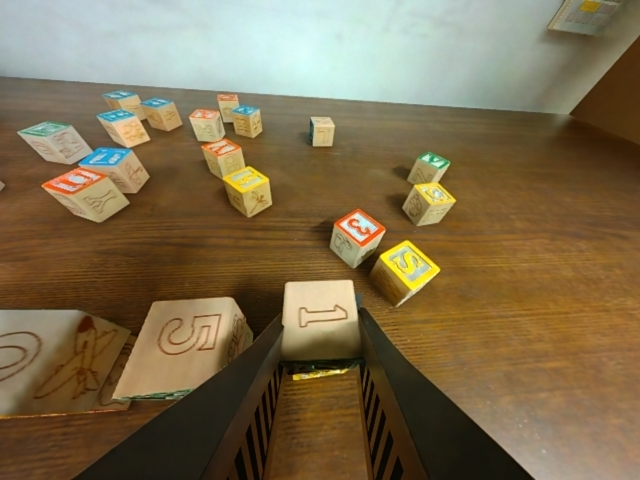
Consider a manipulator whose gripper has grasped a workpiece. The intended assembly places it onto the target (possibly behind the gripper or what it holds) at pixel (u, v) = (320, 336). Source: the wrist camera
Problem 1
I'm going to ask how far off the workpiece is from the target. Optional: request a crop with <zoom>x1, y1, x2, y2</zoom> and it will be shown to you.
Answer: <zoom>280, 270, 400, 390</zoom>
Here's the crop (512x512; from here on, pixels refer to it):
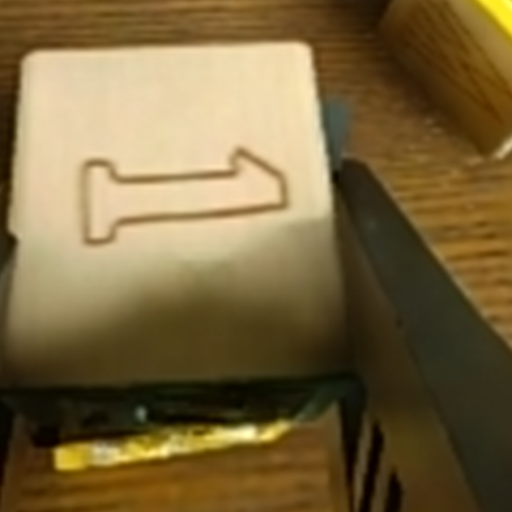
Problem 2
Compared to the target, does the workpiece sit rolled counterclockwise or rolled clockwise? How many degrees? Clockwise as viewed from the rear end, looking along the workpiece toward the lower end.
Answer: 6° clockwise
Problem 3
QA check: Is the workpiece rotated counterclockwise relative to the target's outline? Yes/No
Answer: No
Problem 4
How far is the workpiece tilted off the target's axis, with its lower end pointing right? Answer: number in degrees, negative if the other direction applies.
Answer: 6
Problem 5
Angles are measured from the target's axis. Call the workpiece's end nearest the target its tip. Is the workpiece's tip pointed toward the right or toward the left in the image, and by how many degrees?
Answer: Toward the right, 6°
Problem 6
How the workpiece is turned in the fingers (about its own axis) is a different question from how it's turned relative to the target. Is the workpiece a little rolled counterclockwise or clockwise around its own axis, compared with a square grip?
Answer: counterclockwise
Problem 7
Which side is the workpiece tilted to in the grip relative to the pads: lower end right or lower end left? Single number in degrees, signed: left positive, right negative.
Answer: 0
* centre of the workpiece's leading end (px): (174, 277)
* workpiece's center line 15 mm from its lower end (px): (172, 240)
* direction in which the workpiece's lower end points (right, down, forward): [0.01, 0.63, 0.78]
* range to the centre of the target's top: 11.3 cm
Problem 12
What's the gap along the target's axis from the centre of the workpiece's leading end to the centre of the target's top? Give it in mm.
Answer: Unclear when looking along the axis: probably 1 to 13 mm. A look from the side would help.
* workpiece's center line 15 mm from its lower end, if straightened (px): (187, 240)
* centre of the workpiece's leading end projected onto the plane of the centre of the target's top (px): (171, 284)
